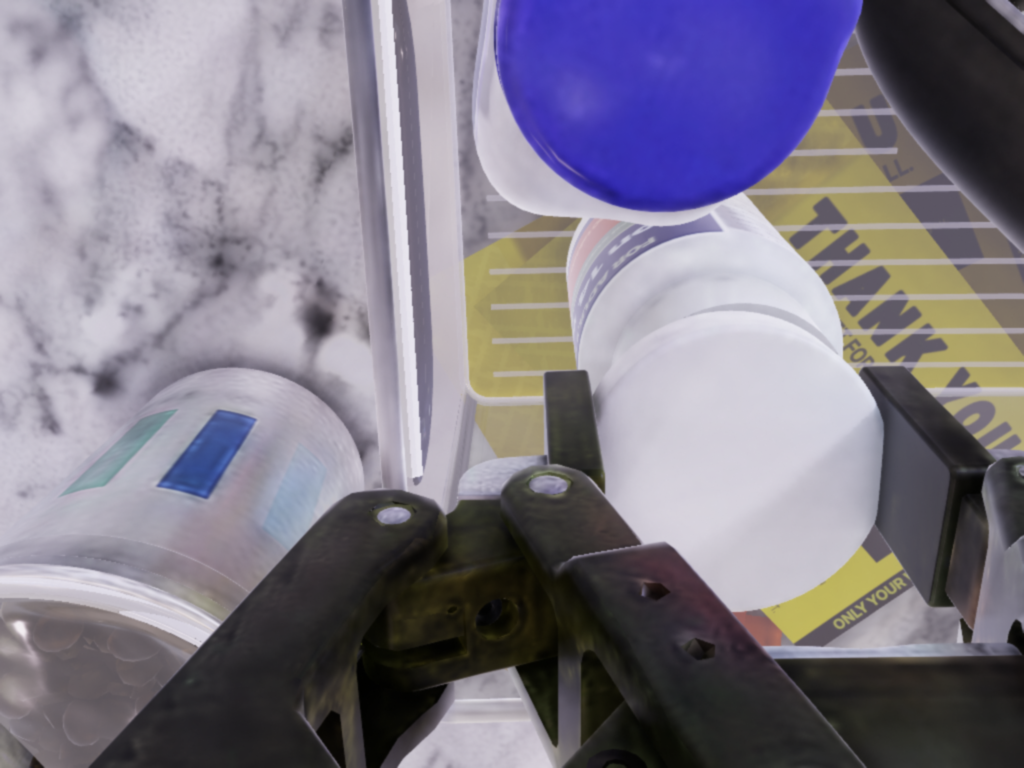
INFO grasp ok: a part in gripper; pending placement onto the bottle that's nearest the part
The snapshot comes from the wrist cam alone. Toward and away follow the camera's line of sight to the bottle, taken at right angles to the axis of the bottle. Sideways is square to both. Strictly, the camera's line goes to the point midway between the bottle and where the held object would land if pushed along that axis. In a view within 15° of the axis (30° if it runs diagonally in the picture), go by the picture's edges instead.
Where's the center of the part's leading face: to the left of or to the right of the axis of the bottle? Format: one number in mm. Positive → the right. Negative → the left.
-4.1
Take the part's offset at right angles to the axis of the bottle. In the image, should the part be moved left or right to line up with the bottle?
Right
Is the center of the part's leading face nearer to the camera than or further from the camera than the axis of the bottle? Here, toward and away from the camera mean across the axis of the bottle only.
nearer
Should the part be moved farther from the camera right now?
Yes
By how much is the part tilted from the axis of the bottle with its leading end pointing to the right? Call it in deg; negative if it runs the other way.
-3
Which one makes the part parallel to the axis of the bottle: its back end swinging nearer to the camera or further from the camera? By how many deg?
7 degrees further
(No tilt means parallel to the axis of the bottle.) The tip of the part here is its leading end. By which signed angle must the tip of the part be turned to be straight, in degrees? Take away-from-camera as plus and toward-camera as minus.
-7°
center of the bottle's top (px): (734, 413)
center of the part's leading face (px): (722, 452)
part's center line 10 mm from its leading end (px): (734, 474)
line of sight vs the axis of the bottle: 27 degrees
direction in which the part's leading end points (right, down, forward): [0.02, -0.27, 0.96]
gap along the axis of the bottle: 16.1 mm
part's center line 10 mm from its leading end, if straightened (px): (734, 482)
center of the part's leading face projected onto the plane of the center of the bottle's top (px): (707, 409)
